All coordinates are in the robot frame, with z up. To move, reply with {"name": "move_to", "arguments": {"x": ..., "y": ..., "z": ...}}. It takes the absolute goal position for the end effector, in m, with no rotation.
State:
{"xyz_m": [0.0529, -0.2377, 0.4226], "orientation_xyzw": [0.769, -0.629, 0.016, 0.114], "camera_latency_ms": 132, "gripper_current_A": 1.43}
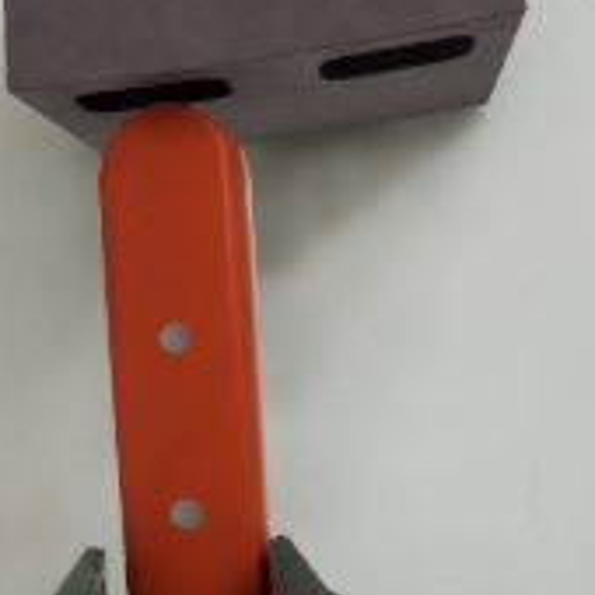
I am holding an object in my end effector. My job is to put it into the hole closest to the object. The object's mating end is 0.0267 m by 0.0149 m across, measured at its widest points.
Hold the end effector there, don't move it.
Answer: {"name": "move_to", "arguments": {"x": 0.0529, "y": -0.2377, "z": 0.4226}}
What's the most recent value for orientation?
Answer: [0.769, -0.629, 0.016, 0.114]
